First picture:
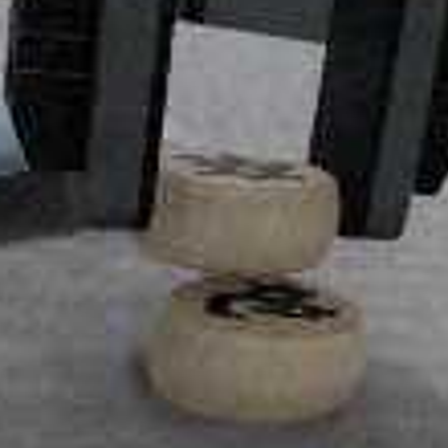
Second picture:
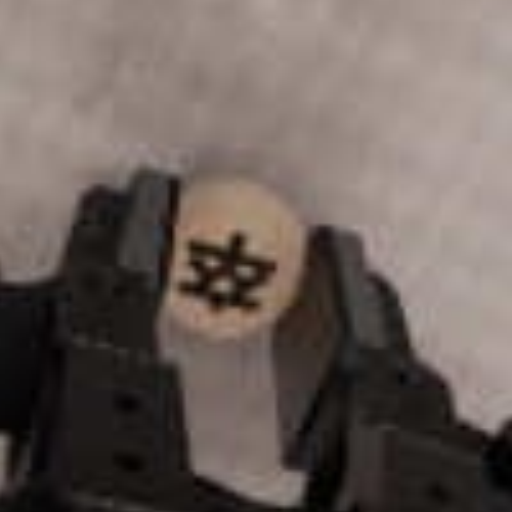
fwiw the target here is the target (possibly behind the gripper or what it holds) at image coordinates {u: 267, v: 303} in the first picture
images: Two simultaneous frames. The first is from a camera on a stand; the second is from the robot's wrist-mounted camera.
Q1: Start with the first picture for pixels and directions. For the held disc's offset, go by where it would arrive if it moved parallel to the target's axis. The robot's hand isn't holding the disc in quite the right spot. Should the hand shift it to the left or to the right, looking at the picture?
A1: It should shift it to the right.
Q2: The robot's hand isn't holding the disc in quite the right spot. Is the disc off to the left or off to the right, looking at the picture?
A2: It's off to the left.
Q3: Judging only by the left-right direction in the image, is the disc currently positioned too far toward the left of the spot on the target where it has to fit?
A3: Yes
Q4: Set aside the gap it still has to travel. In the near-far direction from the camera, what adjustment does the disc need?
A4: Move it nearer the camera.
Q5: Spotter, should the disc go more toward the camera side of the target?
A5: Yes
